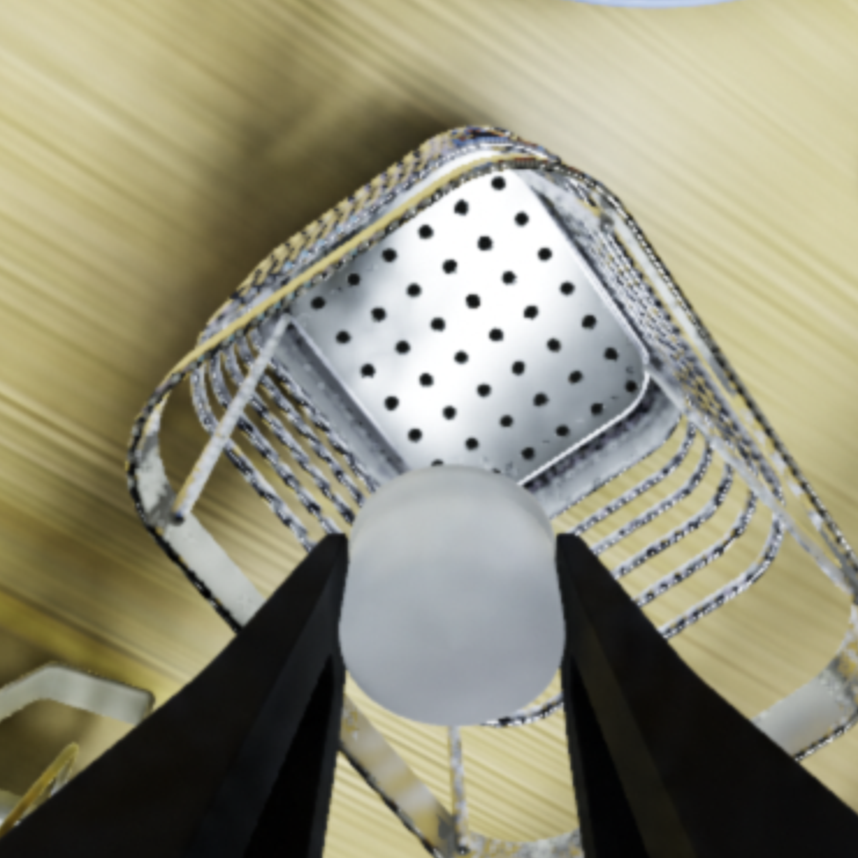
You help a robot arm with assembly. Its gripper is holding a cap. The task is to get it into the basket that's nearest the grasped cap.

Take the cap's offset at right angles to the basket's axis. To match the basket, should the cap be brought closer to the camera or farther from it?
Closer

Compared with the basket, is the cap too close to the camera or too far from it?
Too far

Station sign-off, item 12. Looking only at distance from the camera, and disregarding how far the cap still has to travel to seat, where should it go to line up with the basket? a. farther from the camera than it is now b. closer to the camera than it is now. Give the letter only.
b

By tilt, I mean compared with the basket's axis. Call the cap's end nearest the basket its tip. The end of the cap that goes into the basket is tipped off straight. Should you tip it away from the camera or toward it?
away

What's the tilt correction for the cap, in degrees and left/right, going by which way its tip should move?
5° left

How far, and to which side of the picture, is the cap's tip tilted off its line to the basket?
5° to the right

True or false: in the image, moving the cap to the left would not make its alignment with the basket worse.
False

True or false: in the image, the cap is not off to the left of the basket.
False
